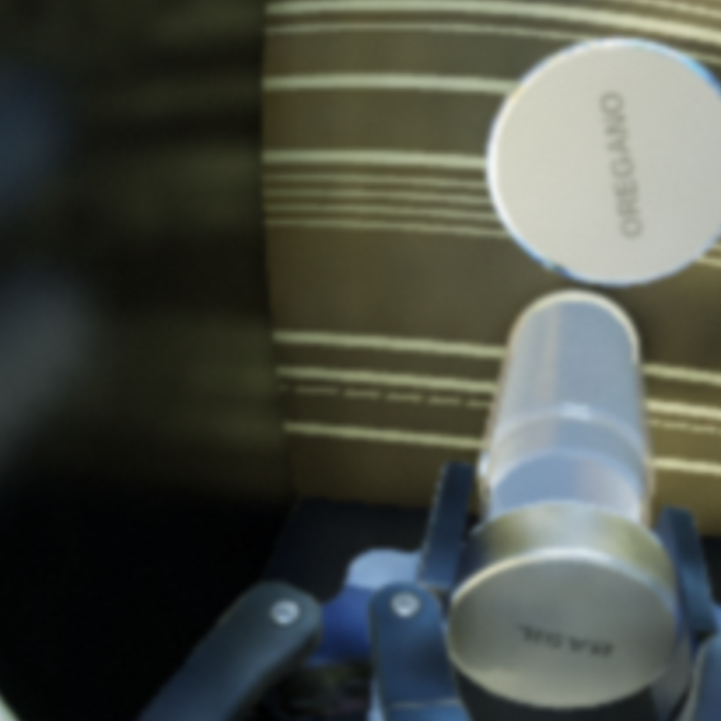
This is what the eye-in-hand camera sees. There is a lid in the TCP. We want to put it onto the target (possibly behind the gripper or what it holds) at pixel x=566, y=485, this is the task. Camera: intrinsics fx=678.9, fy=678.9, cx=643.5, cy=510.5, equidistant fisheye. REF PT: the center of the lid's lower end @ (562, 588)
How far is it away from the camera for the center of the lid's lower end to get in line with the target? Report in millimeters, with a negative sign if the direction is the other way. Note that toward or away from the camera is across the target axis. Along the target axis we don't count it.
3.1
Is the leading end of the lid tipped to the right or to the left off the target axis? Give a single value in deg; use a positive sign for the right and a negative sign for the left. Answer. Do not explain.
-1
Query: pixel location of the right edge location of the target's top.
(653, 489)
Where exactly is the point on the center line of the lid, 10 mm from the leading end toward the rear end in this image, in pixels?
(562, 627)
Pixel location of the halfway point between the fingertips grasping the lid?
(561, 513)
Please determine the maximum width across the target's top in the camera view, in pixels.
174 px
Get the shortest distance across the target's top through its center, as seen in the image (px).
137 px
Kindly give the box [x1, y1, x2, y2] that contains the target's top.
[479, 410, 653, 549]
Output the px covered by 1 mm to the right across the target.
4.2
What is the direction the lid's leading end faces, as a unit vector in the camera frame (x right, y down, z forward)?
[-0.07, -0.63, 0.77]
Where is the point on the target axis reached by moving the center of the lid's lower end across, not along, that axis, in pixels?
(560, 599)
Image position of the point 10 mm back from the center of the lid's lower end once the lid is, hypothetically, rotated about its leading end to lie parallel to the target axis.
(561, 627)
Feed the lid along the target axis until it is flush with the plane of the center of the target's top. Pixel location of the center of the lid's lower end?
(567, 475)
